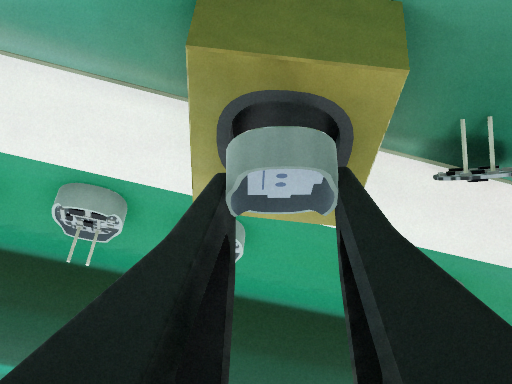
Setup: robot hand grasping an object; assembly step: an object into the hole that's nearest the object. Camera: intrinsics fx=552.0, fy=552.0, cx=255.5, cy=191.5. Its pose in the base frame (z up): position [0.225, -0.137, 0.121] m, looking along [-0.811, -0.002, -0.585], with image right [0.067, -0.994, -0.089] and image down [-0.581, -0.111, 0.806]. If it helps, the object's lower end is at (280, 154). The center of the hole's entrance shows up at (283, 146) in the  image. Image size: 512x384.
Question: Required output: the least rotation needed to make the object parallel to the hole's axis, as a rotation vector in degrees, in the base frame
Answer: [-7, 14, 0]
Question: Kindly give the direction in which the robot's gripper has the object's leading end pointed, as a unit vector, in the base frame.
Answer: [0.24, 0.12, -0.96]
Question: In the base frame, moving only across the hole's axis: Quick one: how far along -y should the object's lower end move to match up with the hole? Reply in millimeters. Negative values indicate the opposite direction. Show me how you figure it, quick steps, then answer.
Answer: Move right ≈ 0.6 mm, along [0.05, -1.00, 0.00]
Move farther from the camera ≈ 11.3 mm, along [-1.00, -0.05, 0.00]
y: 0.6 × -1.0 + 11.3 × -0.05 = -1.2 mm
Final answer: 1.2
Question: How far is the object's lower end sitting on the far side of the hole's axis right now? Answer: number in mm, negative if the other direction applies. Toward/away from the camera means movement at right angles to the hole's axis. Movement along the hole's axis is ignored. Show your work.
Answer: Leading end at (280, 154), hole at (283, 146)
Gap along the axis ≈ 12.4 mm
Pushed straight in, it lands at (283, 116)
Its miss has a component of 30.0 px closer to the camera
Scale that way ≈ 2.66 px/mm
Offset = 30.0 / 2.66 = 11.3 mm
Final answer: -11.3
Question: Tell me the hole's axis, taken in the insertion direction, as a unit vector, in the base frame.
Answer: [0.00, 0.00, -1.00]
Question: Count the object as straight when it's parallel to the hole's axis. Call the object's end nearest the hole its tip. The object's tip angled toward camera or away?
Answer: toward
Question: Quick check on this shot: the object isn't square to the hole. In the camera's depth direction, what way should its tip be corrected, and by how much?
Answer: Away from the camera, 14°
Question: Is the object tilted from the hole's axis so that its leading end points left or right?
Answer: left
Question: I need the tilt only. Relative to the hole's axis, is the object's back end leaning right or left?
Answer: right
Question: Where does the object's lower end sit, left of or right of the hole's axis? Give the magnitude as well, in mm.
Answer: left, 0.6 mm
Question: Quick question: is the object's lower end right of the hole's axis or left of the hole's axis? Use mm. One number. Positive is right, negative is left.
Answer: -0.6
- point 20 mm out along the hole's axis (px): (278, 209)
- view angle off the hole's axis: 49 degrees
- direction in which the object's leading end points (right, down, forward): [-0.01, -0.93, 0.37]
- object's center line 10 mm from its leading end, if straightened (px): (277, 189)
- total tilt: 15 degrees
